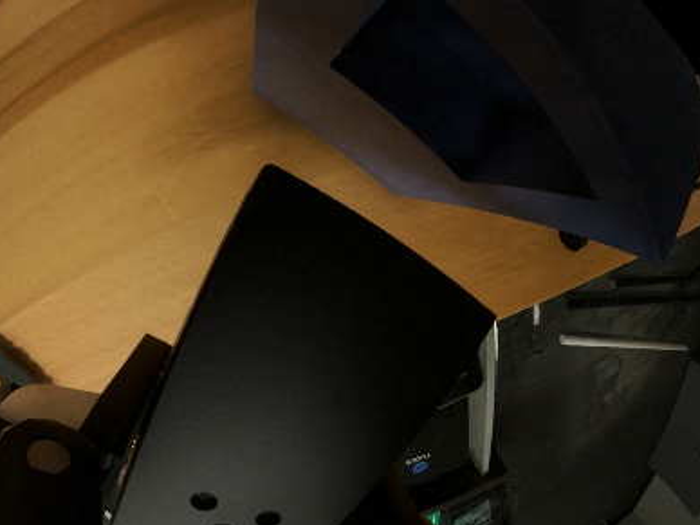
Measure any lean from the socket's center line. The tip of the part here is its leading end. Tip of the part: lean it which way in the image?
Right
